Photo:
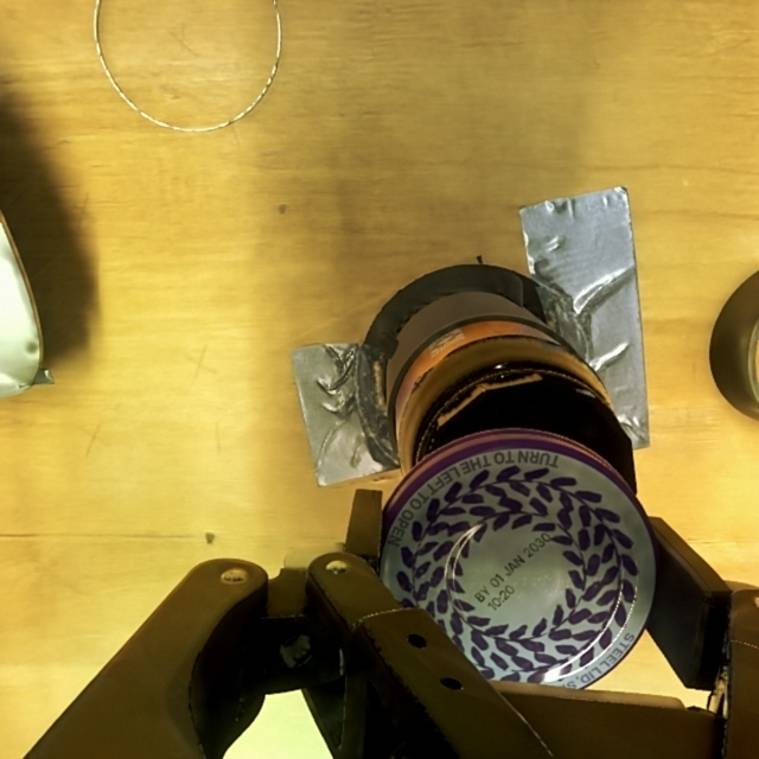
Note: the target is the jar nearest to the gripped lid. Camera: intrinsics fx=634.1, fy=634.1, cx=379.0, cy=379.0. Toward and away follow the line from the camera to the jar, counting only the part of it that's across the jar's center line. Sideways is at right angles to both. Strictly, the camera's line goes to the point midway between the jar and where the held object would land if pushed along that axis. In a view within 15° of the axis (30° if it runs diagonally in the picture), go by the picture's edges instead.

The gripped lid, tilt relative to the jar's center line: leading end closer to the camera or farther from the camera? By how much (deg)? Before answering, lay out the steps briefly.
If it were straight, the gripped lid would be seen about 31° from end-on
It's seen about 28° from end-on
Its tail end leans 31 - 28 = 3° closer to the camera, so its leading end points farther from the camera
So: Farther, 3 deg

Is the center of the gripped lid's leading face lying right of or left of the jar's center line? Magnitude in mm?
Left, 12.2 mm

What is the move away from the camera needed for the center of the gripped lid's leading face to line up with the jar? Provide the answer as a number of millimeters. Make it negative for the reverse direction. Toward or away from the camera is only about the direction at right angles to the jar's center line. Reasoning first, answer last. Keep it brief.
Leading end at (509, 561), jar at (528, 485)
Gap along the axis ≈ 25.0 mm
Pushed straight on, it lands at (493, 515)
Its miss has a component of 14.8 px farther from the camera
Scale that way ≈ 3.34 px/mm
Offset = 14.8 / 3.34 = 4.4 mm
So: -4.4

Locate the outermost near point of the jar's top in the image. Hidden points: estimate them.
(487, 389)

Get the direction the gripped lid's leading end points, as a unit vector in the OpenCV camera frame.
[0.03, -0.18, 0.98]

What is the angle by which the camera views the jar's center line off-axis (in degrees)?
26 deg

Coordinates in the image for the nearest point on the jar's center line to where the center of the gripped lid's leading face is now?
(550, 527)
